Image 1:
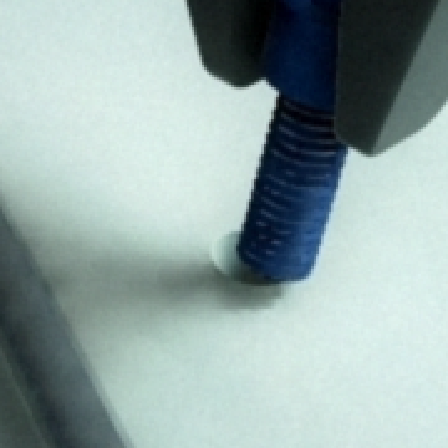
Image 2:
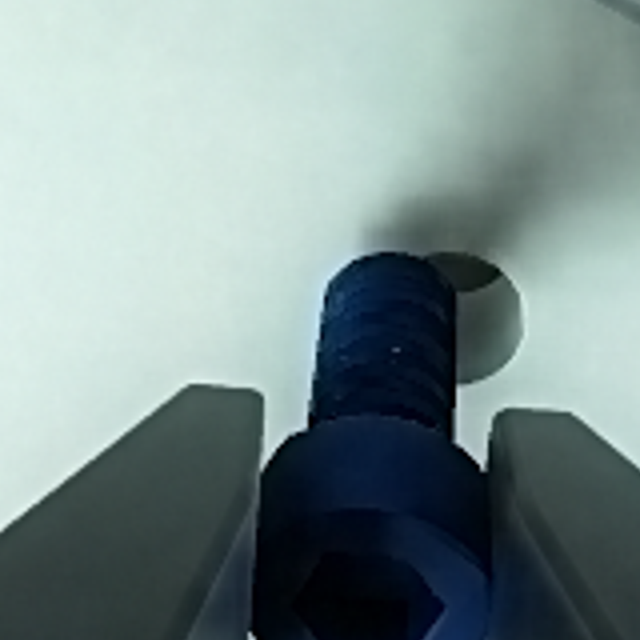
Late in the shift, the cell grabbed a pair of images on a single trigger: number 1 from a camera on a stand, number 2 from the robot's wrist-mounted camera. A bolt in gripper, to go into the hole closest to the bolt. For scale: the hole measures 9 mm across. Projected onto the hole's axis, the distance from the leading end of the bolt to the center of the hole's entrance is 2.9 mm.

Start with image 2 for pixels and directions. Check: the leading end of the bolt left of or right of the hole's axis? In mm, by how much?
left, 3.7 mm

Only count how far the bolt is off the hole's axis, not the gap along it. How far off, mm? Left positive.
3.7 mm

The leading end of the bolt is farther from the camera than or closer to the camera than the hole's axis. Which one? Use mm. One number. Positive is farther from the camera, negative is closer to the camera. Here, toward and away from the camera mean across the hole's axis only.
-2.3

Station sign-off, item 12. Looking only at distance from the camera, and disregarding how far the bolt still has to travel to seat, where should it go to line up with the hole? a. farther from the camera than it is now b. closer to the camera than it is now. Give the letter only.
a

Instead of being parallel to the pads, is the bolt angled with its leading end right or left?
right

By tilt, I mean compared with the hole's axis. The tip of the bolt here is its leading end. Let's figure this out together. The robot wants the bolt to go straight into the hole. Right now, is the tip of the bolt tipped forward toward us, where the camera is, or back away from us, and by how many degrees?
Forward toward us, 7.7 degrees.

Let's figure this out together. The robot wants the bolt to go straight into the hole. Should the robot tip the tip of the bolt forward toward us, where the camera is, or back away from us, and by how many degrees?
Back away from us, 7.7 degrees.

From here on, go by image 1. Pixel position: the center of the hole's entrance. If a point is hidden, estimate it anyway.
[255, 256]

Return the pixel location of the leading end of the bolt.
[274, 261]

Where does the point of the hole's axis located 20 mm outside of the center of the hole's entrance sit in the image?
[285, 95]

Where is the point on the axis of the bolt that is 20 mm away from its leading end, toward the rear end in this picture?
[323, 85]

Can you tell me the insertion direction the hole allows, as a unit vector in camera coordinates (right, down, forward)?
[-0.13, 0.75, 0.65]

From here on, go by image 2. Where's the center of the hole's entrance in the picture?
[451, 320]

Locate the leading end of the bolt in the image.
[390, 303]

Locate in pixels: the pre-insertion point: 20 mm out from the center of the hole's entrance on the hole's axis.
[447, 477]

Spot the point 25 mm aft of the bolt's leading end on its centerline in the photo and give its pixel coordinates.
[370, 565]

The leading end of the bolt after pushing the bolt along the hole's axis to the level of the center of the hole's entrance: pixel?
[392, 283]

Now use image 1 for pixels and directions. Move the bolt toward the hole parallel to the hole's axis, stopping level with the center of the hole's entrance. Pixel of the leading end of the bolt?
[269, 282]
